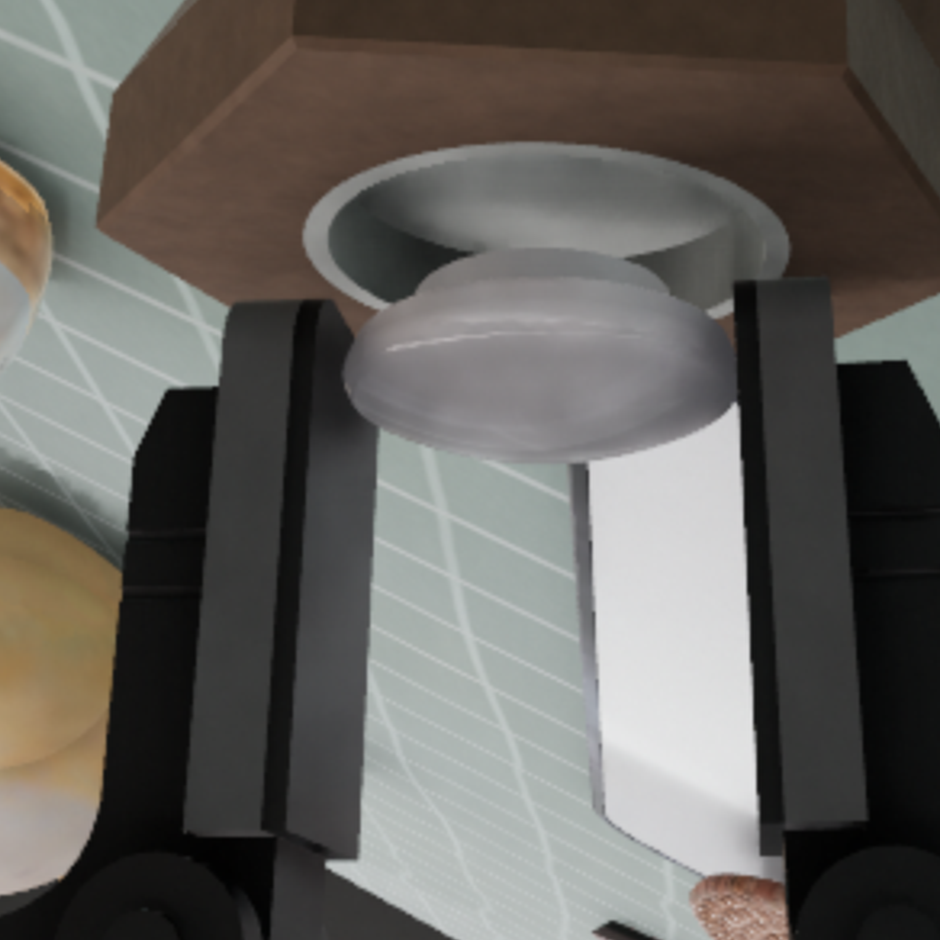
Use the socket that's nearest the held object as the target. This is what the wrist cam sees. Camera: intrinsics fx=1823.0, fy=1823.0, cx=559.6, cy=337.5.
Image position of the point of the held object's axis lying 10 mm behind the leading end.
[542, 424]
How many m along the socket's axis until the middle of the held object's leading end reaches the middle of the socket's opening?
0.0046 m
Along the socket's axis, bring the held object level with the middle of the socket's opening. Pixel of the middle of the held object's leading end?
[544, 244]
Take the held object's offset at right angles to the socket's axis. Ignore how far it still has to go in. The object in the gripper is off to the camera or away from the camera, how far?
To the camera, 2.0 mm.
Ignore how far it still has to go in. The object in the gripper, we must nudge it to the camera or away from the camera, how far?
Away from the camera, 2.0 mm.
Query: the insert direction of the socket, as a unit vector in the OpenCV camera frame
[0.03, -0.93, 0.36]
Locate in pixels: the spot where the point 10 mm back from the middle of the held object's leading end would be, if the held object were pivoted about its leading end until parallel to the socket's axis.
[538, 424]
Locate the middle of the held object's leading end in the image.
[542, 300]
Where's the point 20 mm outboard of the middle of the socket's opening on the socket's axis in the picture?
[538, 502]
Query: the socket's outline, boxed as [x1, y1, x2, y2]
[328, 155, 764, 334]
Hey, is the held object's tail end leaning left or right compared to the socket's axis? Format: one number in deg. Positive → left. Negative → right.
-1.6
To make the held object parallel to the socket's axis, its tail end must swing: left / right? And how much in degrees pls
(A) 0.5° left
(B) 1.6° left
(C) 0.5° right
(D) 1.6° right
B
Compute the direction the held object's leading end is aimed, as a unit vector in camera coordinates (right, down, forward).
[0.00, -0.93, 0.37]
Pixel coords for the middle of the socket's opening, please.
[546, 255]
